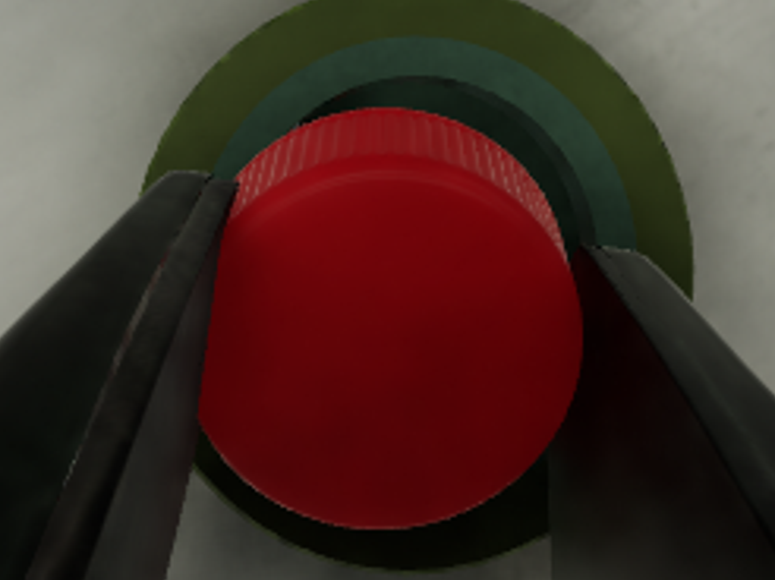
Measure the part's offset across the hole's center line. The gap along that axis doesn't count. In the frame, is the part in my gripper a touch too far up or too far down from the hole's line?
down

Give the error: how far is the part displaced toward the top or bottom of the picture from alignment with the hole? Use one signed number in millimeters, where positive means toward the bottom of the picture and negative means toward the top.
+1.7 mm

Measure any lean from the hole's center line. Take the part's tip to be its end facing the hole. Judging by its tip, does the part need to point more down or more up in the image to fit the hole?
down

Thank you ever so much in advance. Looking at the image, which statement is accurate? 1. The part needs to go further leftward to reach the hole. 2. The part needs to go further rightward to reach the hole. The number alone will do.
2

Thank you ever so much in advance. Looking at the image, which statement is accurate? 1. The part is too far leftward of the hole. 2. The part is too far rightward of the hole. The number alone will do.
1

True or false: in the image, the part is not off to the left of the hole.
False

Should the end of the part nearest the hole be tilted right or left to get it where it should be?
left
